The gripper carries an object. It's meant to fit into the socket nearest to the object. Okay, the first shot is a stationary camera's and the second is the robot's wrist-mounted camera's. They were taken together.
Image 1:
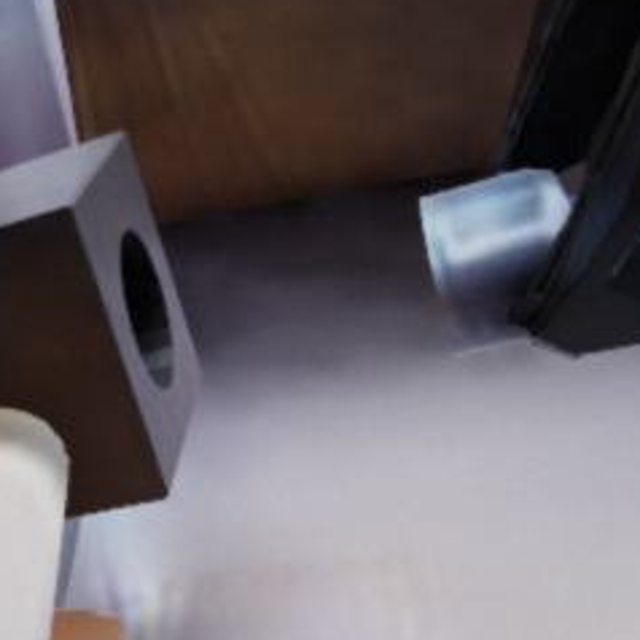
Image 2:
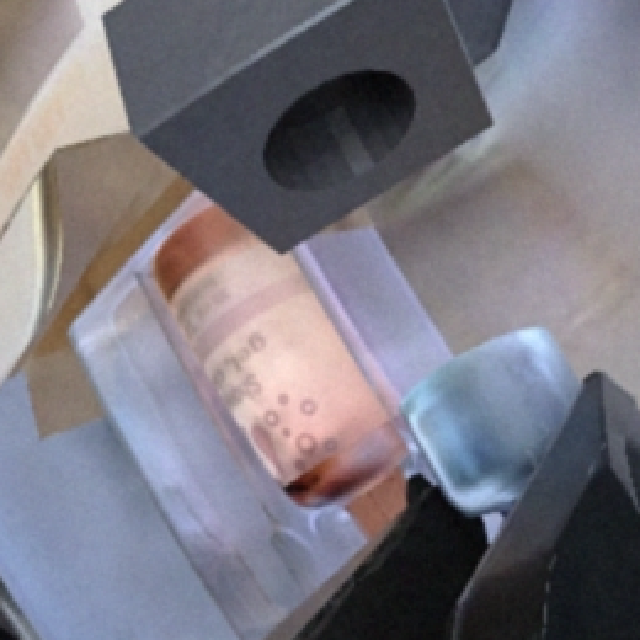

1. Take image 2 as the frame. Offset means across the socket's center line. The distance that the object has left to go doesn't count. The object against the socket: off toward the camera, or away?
away
